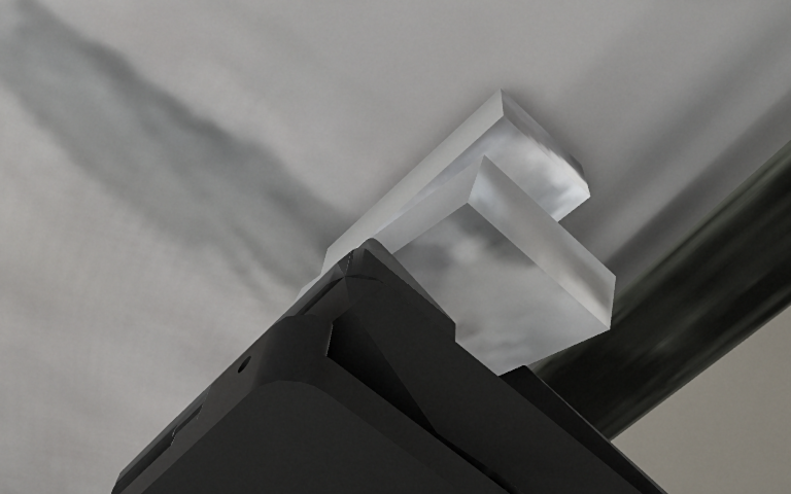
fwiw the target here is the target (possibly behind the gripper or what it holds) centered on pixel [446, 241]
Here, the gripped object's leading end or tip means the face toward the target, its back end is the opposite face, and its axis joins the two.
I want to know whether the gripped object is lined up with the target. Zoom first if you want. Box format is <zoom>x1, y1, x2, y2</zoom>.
<zoom>210, 0, 650, 440</zoom>
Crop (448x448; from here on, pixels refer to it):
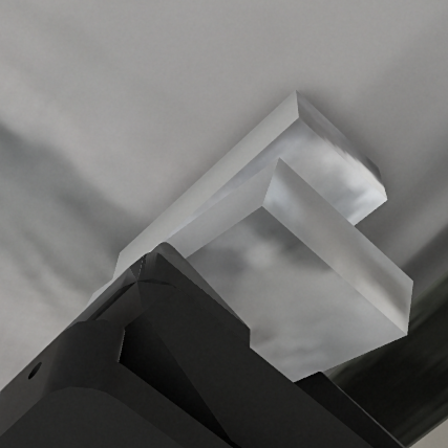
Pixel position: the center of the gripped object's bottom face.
x=237, y=287
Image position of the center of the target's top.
x=241, y=245
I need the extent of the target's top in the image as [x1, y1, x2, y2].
[108, 115, 389, 350]
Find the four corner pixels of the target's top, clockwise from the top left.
x=108, y=286, x=298, y=115, x=389, y=199, x=195, y=350
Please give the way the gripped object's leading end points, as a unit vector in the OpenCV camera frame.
[0.29, -0.66, 0.69]
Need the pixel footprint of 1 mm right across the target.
3.5
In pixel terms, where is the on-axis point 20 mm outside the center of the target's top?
x=239, y=287
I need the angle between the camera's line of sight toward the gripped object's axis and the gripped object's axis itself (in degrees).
48
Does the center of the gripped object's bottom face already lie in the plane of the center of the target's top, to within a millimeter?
no
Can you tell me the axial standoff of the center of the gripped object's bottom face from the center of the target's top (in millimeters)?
23
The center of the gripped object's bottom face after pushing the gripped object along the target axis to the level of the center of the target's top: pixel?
x=239, y=240
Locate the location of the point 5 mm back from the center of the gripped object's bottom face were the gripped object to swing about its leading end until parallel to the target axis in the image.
x=237, y=299
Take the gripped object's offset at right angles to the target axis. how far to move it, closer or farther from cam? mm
farther, 2 mm
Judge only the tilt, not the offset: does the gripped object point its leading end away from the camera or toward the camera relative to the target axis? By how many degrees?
9° toward
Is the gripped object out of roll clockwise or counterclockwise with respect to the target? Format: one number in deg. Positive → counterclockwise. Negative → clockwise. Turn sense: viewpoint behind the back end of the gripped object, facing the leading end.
+1
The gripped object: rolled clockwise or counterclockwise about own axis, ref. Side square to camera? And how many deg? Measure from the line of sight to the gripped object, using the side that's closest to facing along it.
29° clockwise
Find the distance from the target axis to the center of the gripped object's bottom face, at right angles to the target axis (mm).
2
